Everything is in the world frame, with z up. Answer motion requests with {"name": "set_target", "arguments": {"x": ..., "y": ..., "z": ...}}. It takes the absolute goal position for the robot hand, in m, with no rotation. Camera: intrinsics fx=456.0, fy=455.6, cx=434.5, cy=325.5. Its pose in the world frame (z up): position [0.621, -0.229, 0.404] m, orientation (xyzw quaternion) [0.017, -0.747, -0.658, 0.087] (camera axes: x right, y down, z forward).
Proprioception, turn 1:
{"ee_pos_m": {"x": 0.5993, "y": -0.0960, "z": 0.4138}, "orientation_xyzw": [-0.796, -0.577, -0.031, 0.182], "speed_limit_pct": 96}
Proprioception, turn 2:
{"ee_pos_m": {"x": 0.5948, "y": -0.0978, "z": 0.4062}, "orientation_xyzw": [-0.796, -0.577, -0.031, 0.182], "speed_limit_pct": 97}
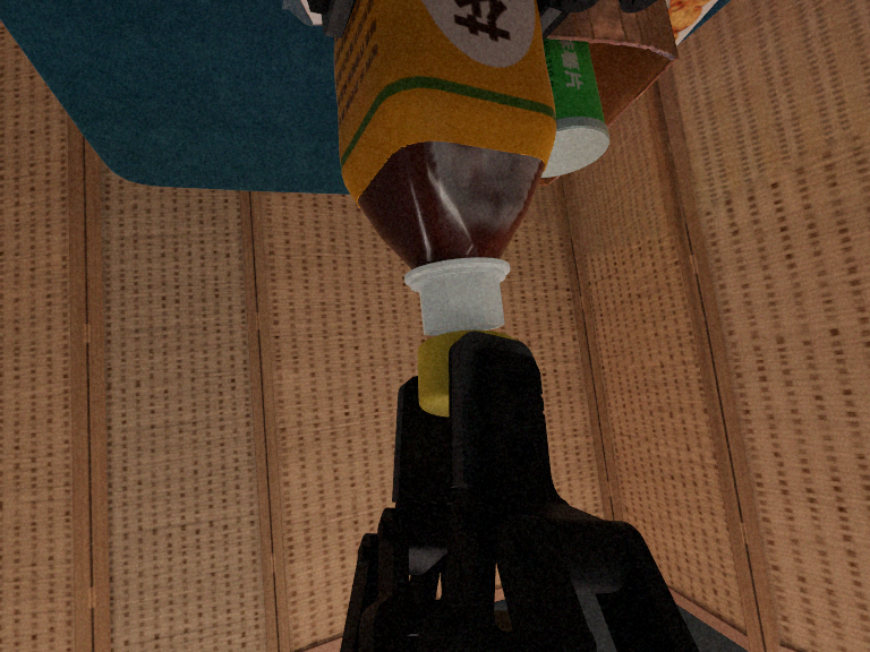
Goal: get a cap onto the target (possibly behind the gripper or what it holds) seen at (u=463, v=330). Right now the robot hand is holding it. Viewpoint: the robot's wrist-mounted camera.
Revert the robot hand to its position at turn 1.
{"name": "set_target", "arguments": {"x": 0.5993, "y": -0.0960, "z": 0.4138}}
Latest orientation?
[-0.796, -0.577, -0.031, 0.182]
